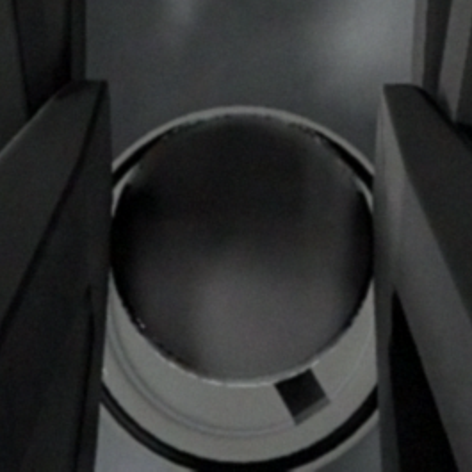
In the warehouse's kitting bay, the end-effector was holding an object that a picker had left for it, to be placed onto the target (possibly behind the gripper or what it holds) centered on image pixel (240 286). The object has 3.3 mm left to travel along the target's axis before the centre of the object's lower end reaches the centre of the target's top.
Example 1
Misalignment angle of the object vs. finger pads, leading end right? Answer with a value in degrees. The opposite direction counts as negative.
0
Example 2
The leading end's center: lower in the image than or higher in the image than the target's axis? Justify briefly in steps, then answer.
Leading end at (242, 247), target at (240, 286)
Gap along the axis ≈ 3.3 mm
Pushed straight on, it lands at (242, 249)
Its miss has a component of 37.3 px up in the image
Scale that way ≈ 13.39 px/mm
Offset = 37.3 / 13.39 = 2.8 mm
Answer: higher
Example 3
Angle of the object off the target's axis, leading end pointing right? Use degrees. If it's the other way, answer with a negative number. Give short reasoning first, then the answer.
Leading end at (242, 247)
10 mm back along its center line: (243, 227)
If it were straight, that would be at (241, 240)
The difference has a component of 2.1 px right
At about 14.19 px/mm, that's 2.1 / 14.19 = 0.1 mm
Its top leans asin(0.1 / 10) = 1° that way, so its leading end points left
Answer: -1
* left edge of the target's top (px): (77, 286)
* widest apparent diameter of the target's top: 341 px
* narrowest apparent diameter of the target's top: 322 px
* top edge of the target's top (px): (240, 121)
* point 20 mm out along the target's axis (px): (237, 279)
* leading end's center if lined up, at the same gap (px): (239, 285)
